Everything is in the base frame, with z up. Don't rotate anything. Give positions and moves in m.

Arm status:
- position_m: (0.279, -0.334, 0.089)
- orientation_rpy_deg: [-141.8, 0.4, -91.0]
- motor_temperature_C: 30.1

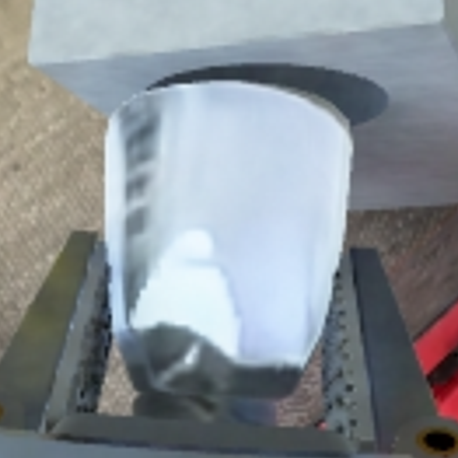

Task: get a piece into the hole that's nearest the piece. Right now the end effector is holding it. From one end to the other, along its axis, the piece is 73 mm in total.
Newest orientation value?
[-141.8, 0.4, -91.0]
